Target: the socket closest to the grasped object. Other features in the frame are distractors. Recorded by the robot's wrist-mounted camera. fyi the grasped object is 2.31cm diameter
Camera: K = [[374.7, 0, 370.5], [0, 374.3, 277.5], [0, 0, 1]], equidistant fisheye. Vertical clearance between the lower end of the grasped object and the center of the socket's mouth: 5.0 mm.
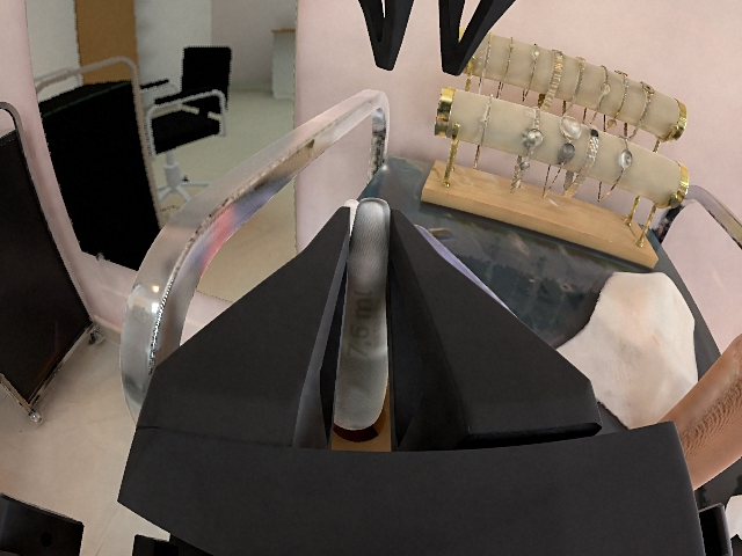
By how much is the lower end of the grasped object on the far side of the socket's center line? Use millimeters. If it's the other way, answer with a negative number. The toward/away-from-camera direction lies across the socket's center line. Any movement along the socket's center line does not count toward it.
-0.6
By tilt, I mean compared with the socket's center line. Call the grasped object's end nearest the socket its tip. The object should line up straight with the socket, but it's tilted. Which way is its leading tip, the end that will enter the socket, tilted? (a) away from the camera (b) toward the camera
b
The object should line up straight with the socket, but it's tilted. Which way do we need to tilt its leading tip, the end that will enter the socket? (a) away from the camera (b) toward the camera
a
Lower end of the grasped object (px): (353, 411)
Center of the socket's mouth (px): (357, 416)
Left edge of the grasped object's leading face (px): (327, 408)
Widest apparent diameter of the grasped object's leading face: 52 px
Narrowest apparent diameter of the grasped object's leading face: 40 px
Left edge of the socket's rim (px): (328, 413)
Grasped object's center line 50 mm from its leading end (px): (361, 314)
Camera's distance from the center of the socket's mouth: 15.9 cm
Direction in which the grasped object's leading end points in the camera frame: [-0.09, 0.85, 0.53]
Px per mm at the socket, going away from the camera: 2.1
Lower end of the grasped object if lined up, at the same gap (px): (358, 410)
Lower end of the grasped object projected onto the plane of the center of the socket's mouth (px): (352, 417)
